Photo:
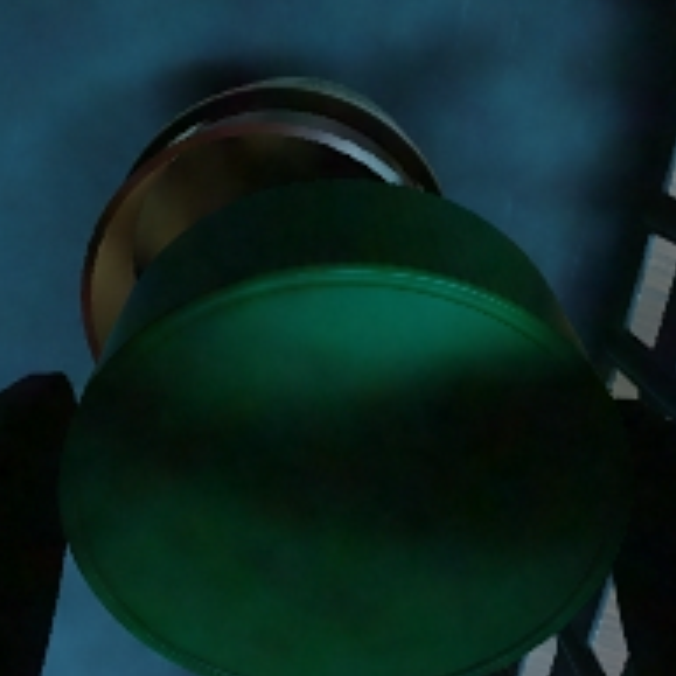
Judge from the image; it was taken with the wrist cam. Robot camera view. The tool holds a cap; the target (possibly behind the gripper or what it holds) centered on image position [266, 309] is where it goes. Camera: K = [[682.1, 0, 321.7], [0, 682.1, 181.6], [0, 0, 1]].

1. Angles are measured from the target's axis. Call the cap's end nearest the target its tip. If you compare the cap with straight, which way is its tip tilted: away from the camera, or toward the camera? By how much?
Toward the camera, 9.9 degrees
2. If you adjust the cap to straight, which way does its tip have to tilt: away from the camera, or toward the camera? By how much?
Away from the camera, 9.9 degrees
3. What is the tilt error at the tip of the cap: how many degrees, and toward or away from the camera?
9.9° toward the camera
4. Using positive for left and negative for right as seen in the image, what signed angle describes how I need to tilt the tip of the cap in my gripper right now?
-3.0°
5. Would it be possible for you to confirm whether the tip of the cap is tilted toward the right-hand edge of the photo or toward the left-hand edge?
It is tilted toward the left-hand edge.
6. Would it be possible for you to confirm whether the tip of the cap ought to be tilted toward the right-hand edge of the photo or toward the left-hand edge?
It ought to be tilted toward the right-hand edge.
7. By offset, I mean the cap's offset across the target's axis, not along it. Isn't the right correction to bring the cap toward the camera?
Yes
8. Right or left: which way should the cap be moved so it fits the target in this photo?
left
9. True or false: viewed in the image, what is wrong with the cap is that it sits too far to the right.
True
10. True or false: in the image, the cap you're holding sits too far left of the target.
False
